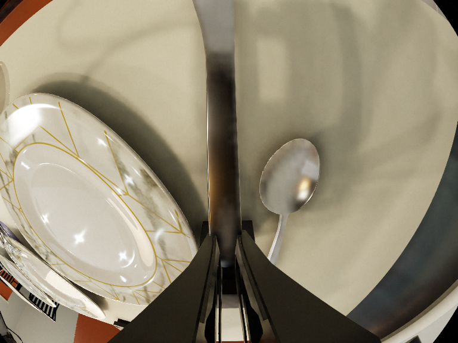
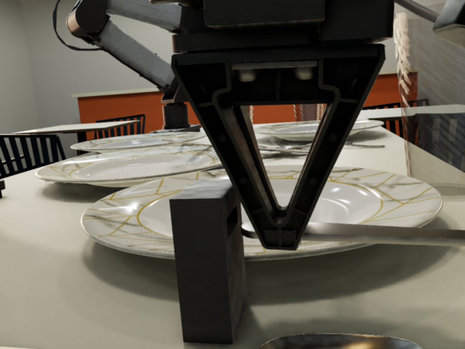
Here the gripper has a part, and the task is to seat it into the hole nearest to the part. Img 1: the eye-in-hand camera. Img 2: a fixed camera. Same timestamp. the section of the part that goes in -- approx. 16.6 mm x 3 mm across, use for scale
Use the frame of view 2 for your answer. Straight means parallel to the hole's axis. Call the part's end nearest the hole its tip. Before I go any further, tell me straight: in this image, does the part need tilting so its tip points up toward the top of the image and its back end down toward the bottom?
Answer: No

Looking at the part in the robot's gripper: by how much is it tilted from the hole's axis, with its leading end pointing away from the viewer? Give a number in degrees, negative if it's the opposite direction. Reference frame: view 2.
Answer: -1

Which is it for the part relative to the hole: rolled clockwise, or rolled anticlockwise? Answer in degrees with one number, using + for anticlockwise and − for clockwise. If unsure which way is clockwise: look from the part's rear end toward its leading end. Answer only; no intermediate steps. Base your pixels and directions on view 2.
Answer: 3

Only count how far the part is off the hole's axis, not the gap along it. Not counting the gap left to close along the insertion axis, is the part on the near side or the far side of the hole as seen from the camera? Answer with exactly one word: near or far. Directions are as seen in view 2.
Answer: far
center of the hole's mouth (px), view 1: [230, 273]
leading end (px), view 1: [227, 265]
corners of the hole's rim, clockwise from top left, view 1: [211, 268], [249, 267], [250, 279], [210, 279]
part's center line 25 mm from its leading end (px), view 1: [225, 234]
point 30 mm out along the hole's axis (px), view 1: [229, 239]
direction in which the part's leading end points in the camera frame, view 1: [0.03, 0.91, 0.42]
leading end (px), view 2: [241, 228]
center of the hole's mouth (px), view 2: [232, 220]
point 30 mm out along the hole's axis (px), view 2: [306, 219]
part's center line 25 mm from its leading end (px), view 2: [302, 230]
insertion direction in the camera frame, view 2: [-0.98, 0.03, 0.20]
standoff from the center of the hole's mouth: 3.1 mm
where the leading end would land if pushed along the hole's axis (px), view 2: [234, 228]
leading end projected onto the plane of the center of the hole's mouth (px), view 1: [227, 268]
